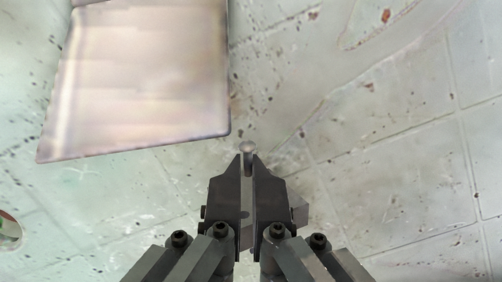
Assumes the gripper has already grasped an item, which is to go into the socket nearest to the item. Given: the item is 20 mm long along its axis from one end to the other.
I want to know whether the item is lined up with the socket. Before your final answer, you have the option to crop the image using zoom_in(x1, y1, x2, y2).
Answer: zoom_in(190, 110, 310, 230)
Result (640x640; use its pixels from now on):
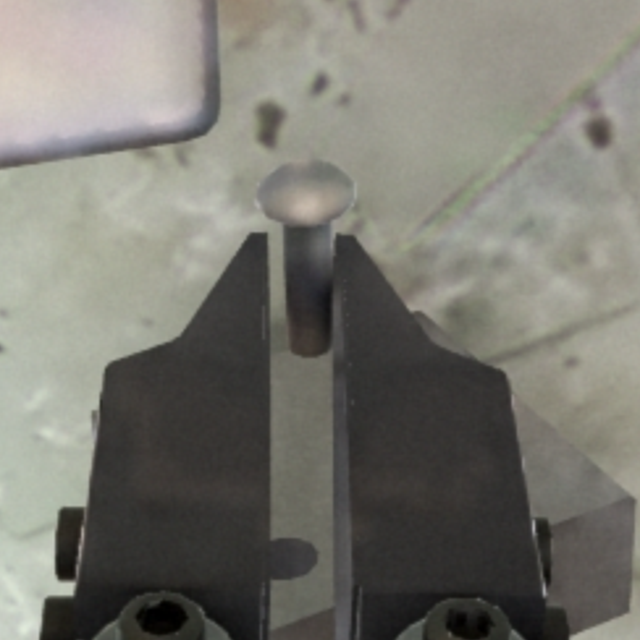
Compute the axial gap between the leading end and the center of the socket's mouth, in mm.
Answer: 27 mm
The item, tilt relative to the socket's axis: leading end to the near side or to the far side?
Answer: far side
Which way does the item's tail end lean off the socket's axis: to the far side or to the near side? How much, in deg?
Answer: near side, 9 deg
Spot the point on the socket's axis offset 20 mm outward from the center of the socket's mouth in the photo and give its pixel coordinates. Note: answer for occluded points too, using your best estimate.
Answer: [277, 398]
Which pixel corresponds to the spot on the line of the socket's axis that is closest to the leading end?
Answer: [274, 335]
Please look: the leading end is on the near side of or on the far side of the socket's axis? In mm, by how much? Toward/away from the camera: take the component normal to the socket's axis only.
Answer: near side, 2 mm
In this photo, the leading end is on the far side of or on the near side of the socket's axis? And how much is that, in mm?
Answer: near side, 2 mm
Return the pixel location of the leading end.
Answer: [311, 343]
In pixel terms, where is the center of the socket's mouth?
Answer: [285, 558]
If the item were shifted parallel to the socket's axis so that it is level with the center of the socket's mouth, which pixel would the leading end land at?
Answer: [319, 566]
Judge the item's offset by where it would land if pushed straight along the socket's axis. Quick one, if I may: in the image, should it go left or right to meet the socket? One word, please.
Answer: left
